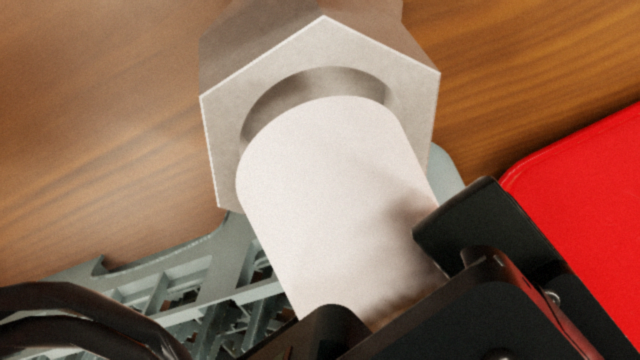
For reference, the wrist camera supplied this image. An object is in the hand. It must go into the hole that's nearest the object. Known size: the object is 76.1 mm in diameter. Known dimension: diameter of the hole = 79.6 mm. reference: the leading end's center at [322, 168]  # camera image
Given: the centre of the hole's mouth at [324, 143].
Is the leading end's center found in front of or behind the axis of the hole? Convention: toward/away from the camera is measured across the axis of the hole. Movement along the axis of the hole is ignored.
in front
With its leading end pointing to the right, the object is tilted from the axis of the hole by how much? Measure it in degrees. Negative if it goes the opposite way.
-6
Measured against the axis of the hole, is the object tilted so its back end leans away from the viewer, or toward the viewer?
away
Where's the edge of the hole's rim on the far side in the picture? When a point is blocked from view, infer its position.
[343, 203]
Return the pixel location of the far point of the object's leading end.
[338, 220]
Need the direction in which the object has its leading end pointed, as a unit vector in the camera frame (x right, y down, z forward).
[-0.32, -0.67, 0.67]
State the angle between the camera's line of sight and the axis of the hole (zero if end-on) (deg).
36
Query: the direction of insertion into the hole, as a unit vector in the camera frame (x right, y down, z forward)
[-0.18, -0.61, 0.77]
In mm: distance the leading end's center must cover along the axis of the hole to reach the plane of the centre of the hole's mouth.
24 mm
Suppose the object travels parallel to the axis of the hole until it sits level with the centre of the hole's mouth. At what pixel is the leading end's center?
[313, 138]
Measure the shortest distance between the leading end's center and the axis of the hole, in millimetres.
6
